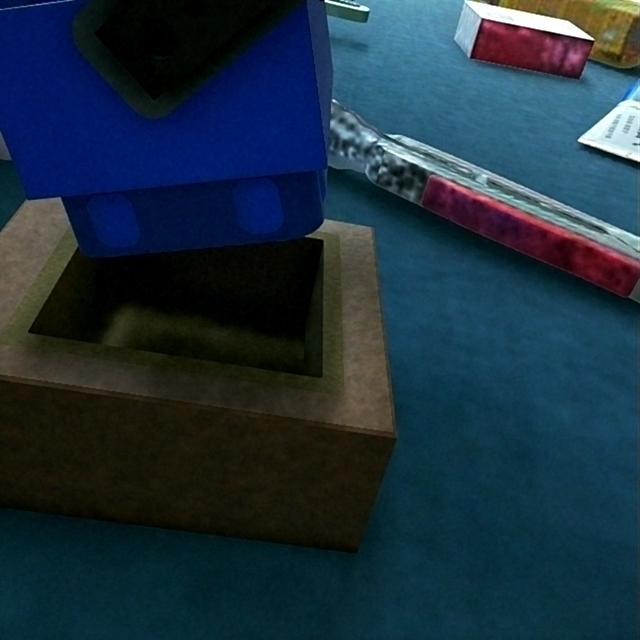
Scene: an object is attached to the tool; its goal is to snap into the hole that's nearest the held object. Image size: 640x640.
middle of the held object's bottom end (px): (215, 192)
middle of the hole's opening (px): (199, 278)
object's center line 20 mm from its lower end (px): (197, 116)
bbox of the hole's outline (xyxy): [26, 201, 323, 378]
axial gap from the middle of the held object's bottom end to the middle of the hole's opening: 23.2 mm
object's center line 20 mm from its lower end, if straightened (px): (223, 117)
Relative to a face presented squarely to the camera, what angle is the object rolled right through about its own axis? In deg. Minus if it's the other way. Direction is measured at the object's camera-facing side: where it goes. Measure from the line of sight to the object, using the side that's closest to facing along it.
-14
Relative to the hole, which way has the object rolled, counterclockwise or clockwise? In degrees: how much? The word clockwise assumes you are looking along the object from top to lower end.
clockwise, 1°
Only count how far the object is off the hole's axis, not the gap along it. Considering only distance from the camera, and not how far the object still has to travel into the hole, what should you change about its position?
Move it closer to the camera
